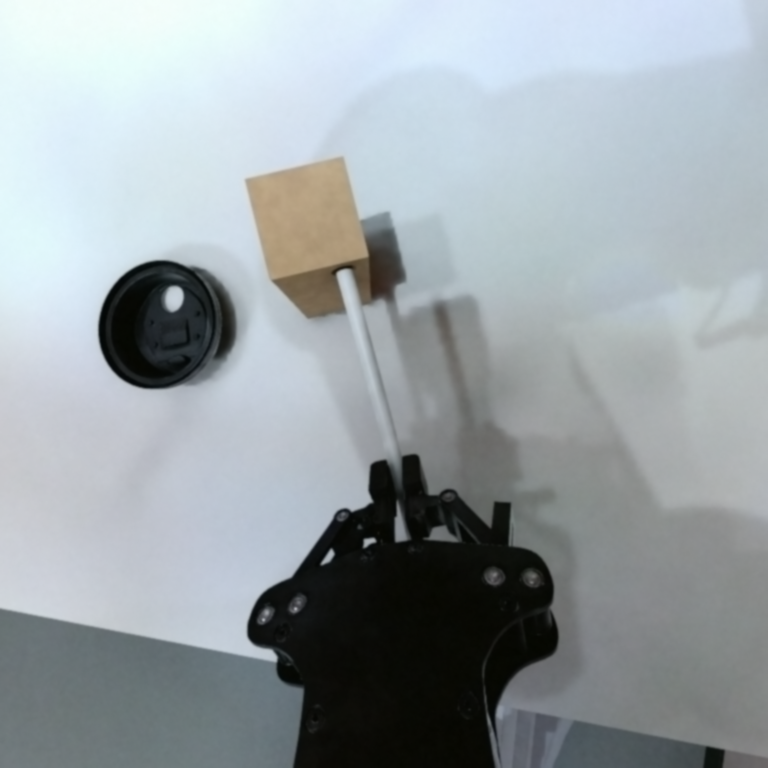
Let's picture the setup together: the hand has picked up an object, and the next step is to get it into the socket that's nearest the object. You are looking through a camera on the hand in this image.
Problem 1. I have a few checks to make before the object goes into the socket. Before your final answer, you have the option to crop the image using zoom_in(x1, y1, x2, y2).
zoom_in(280, 230, 380, 330)
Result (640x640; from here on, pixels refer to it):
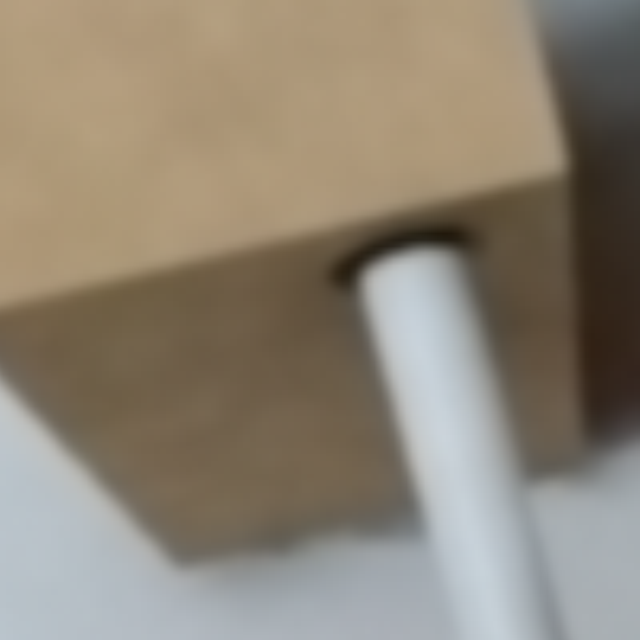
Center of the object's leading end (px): (411, 269)
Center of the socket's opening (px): (408, 260)
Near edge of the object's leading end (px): (407, 252)
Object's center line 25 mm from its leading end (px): (498, 601)
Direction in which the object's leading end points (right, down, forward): [-0.25, -0.97, 0.00]
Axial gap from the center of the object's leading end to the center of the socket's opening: 1.8 mm
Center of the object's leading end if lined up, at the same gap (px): (414, 283)
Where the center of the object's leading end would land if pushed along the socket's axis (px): (406, 245)
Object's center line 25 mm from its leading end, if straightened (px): (495, 601)

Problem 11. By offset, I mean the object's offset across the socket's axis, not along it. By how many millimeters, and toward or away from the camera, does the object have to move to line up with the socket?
3.1 mm away from the camera.

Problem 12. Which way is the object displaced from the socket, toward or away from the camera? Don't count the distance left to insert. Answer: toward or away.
toward

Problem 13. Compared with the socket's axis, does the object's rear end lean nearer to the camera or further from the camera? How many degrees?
Further, 0.6°
